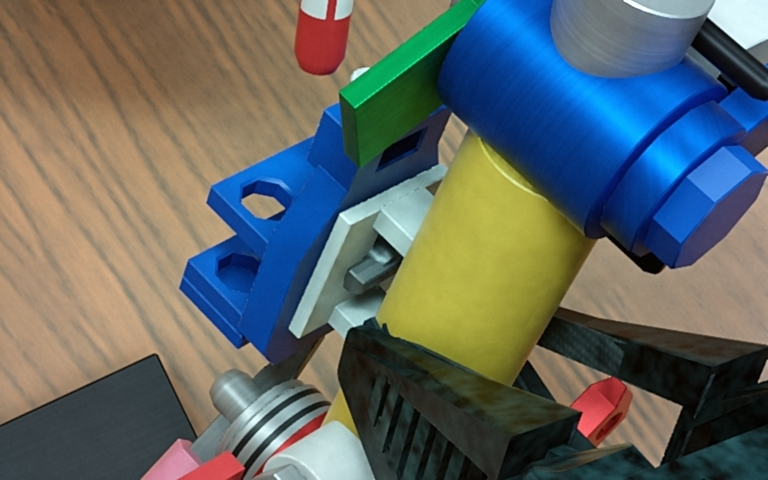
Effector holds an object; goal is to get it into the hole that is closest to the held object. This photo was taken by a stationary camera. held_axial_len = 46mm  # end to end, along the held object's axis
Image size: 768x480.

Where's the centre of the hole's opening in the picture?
(268,198)
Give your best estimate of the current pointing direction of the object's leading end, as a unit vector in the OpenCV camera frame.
[-0.14, 0.80, 0.59]
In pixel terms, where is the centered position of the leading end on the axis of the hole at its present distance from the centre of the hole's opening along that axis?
(317,66)
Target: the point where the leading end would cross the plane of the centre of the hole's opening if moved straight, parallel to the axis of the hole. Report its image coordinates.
(268,198)
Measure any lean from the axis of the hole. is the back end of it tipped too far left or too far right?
left
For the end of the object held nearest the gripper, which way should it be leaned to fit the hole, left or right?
right
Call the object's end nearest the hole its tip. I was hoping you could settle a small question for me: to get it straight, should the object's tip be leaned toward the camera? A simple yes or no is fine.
No
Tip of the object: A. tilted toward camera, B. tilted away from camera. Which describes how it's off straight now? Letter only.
A
